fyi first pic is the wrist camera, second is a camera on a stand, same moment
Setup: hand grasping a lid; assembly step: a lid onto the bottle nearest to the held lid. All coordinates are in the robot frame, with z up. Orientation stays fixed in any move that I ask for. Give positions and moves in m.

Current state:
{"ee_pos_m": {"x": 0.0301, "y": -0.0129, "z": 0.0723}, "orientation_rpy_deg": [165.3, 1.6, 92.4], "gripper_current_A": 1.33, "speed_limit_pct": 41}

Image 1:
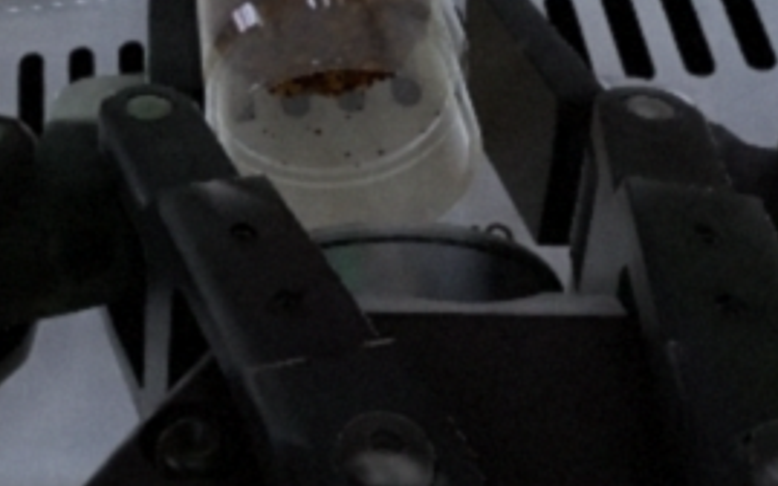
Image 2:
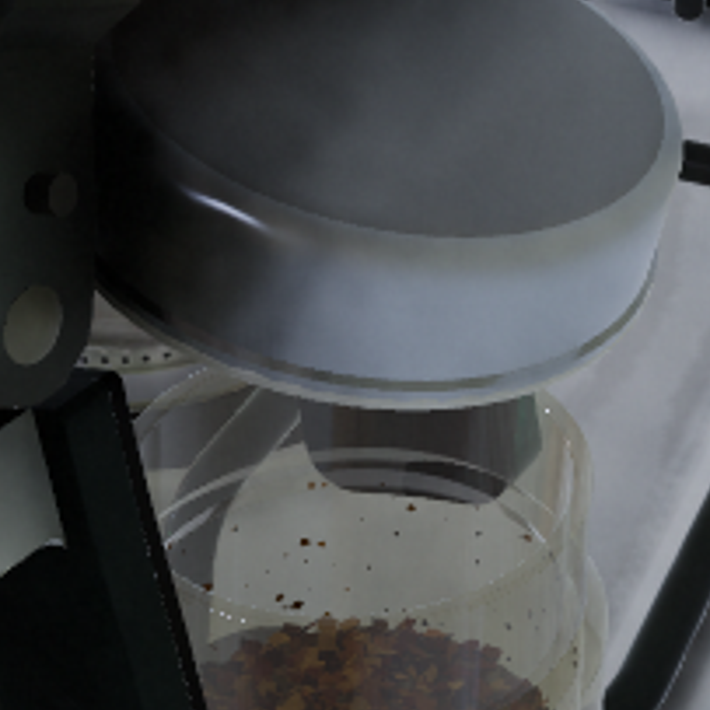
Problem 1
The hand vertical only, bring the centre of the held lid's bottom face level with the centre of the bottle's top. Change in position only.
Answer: {"x": 0.0000, "y": 0.0000, "z": -0.0248}
